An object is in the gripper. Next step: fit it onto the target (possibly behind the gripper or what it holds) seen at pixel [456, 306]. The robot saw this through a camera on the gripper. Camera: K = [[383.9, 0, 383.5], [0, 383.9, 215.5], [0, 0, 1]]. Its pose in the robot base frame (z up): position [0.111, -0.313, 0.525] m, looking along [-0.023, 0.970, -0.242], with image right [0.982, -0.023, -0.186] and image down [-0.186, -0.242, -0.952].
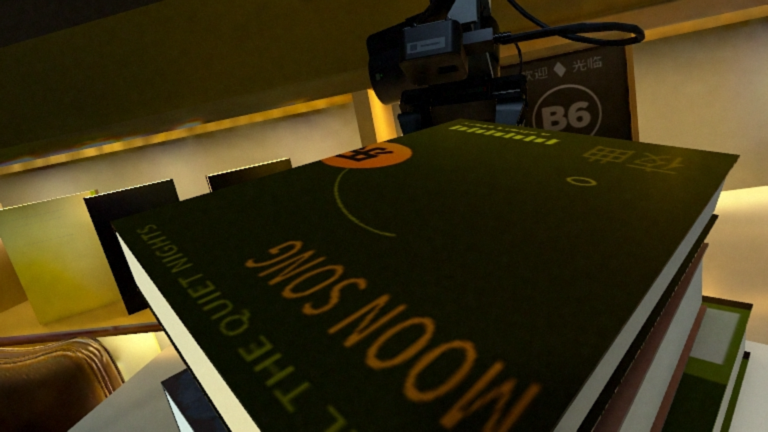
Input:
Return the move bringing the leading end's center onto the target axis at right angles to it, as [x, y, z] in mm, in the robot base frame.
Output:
[-2.1, 0.4, 0.0]

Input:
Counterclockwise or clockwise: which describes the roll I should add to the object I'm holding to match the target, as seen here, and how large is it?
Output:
Counterclockwise, 2°.

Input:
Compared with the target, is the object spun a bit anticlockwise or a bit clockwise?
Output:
clockwise

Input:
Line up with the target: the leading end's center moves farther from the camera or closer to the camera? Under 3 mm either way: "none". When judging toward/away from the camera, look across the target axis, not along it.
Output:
none

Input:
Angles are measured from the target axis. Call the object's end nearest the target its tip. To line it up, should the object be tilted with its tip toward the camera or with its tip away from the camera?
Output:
Tilt it 10° with its tip toward the camera.

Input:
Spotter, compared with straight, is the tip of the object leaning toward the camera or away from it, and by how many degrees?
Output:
Away from the camera, 10°

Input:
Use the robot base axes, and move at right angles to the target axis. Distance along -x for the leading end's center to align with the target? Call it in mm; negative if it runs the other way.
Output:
2.1

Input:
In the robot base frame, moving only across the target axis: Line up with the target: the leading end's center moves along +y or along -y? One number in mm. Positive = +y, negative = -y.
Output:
0.4

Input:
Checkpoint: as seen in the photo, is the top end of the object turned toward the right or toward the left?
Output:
right

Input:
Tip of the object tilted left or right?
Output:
Left

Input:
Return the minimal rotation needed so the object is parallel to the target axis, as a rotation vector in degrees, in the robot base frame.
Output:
[-11, -7, 0]
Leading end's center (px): [452, 251]
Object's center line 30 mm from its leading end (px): [454, 187]
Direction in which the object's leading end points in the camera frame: [0.05, 0.90, 0.43]
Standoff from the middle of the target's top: 27.2 mm
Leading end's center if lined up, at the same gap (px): [447, 251]
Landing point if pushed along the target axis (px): [460, 306]
